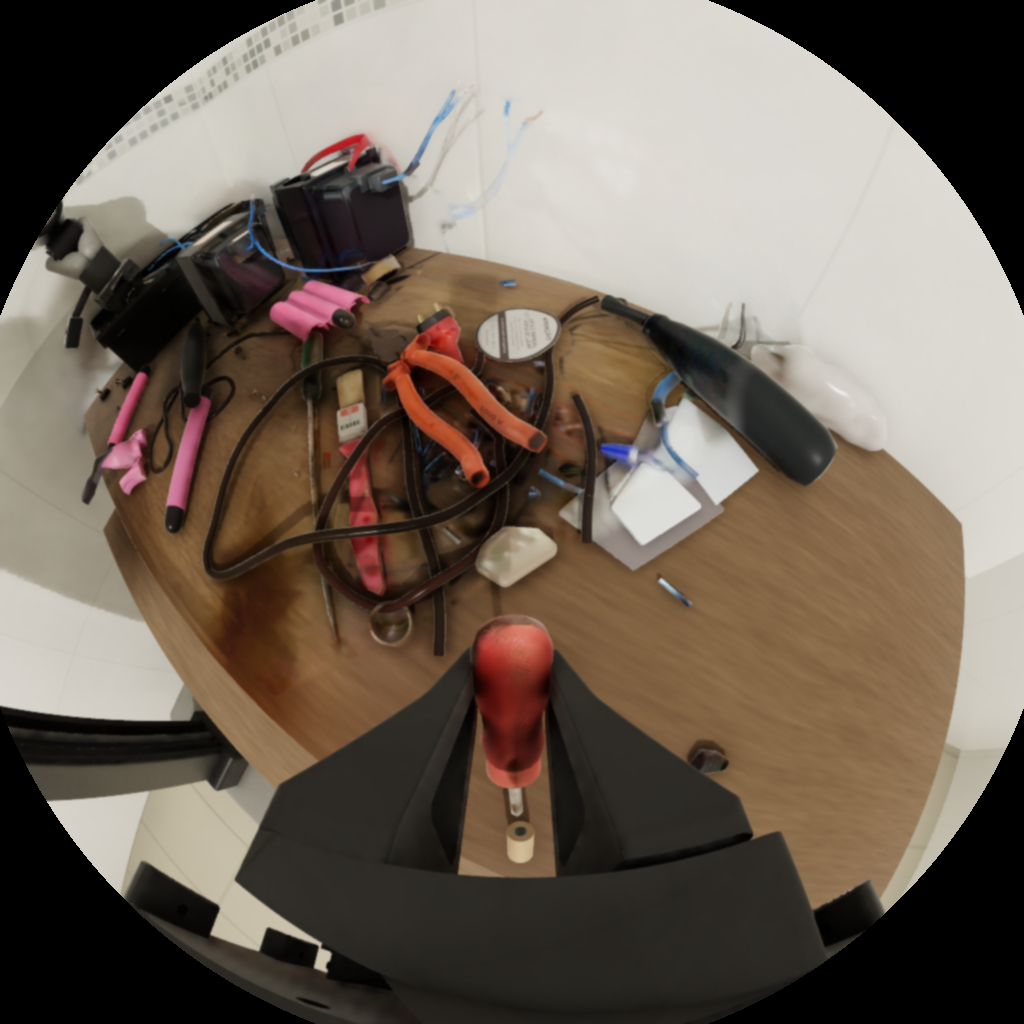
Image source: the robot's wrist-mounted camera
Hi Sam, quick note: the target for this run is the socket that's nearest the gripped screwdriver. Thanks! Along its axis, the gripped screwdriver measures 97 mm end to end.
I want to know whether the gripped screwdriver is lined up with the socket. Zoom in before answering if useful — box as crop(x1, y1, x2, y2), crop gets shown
crop(440, 760, 560, 880)
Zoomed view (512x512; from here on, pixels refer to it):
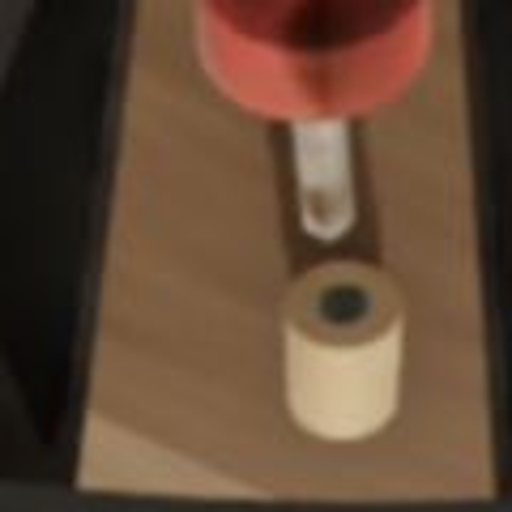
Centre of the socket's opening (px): (343, 304)
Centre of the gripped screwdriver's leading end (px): (329, 233)
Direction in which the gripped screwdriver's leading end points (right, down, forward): [0.02, 0.97, 0.26]
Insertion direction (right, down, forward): [0.01, 0.98, 0.19]
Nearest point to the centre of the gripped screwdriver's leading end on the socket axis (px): (344, 190)
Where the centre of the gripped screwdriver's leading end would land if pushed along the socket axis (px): (329, 344)
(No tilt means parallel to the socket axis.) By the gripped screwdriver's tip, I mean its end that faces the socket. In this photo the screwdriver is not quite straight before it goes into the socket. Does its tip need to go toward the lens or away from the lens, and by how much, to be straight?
Toward the lens, 4°
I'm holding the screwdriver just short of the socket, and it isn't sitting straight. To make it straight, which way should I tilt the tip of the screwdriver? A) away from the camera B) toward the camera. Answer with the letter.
B
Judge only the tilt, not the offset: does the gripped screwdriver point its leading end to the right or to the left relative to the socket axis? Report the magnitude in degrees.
Right, 1 deg
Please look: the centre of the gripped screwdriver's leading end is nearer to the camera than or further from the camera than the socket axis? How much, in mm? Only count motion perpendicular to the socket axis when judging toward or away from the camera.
Nearer, 5.5 mm
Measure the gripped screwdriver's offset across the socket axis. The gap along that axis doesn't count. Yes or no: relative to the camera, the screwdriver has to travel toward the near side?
No
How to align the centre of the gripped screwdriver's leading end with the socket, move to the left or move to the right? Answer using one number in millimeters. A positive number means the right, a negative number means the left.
+1.4
